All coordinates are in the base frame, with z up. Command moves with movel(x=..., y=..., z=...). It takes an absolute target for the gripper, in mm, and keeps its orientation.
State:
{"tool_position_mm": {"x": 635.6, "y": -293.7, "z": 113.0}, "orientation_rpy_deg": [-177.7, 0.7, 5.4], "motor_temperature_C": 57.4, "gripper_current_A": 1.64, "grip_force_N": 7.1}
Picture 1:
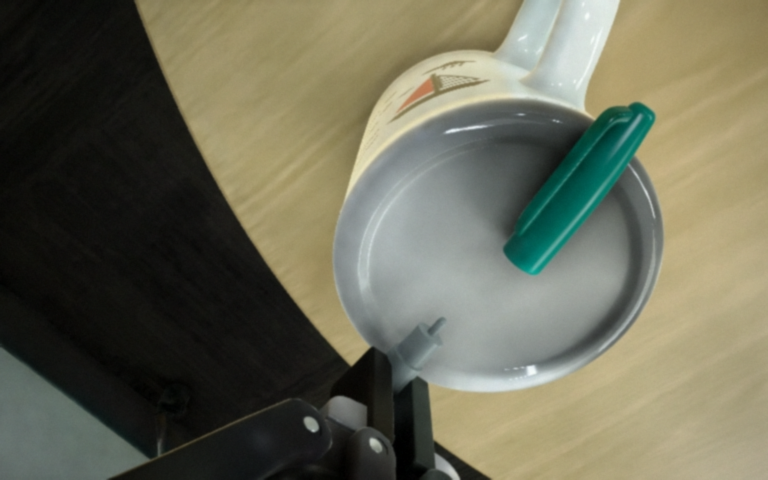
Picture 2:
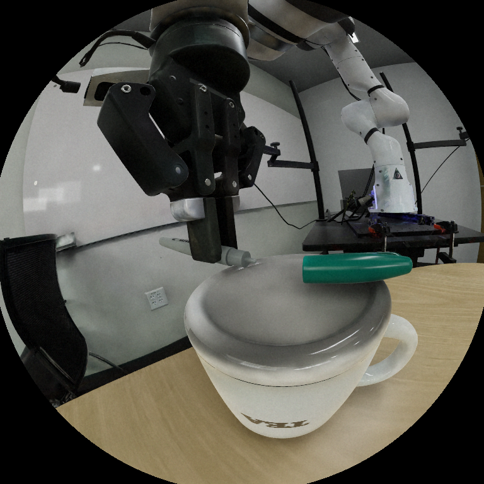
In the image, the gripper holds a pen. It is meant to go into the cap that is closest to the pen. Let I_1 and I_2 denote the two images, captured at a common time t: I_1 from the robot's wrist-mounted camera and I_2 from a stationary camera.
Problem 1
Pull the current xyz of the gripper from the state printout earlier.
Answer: {"x": 635.6, "y": -293.7, "z": 113.0}
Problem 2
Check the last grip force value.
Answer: 7.1 N
